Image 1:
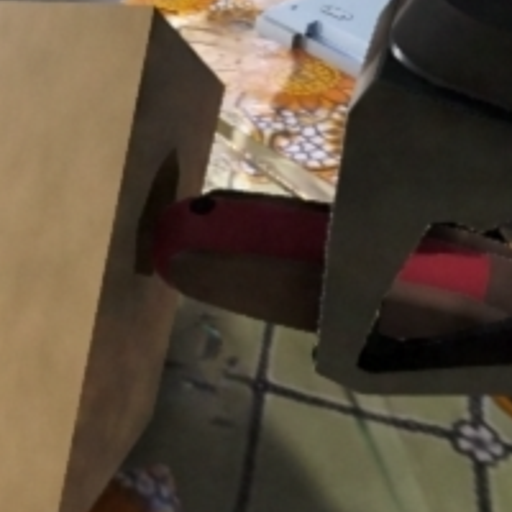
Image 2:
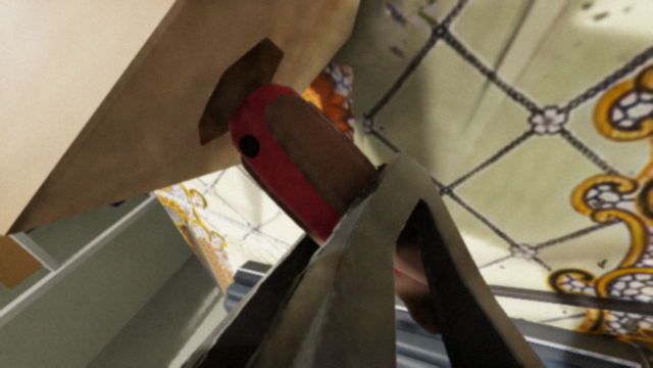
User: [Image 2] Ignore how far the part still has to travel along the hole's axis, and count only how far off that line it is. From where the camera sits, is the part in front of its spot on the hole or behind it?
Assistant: behind

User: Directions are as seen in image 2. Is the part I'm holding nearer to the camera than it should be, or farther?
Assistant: It's farther than it should be.

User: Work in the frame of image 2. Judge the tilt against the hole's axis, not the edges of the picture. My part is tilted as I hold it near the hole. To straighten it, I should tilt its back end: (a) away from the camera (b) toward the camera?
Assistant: a

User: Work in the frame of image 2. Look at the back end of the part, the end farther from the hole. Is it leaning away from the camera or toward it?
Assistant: Toward it

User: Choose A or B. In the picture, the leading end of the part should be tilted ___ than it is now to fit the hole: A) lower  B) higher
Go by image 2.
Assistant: A

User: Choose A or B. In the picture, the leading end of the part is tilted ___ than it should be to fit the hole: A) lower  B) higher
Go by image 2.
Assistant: B

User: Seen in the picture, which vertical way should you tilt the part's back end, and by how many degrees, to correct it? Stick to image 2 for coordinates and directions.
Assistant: Up, 6°
